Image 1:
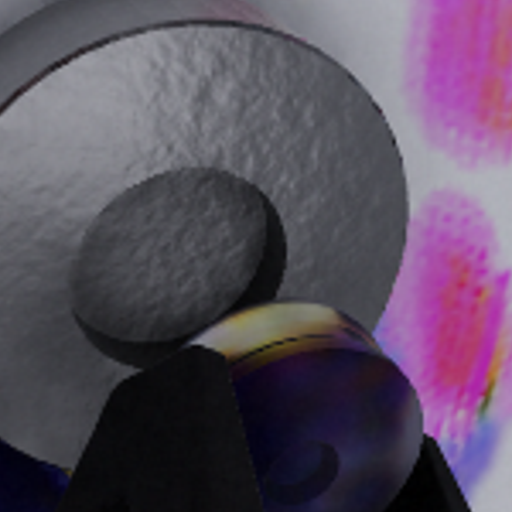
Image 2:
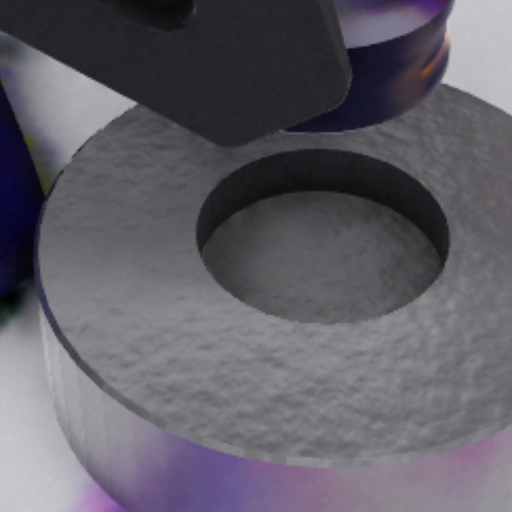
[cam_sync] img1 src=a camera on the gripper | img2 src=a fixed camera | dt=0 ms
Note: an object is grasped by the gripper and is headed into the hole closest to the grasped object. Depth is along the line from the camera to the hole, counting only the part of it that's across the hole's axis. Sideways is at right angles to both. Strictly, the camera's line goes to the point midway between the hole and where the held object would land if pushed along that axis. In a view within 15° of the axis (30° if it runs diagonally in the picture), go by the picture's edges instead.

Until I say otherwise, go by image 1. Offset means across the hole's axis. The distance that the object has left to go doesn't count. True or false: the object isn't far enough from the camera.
False
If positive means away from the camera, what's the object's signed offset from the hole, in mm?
+2 mm
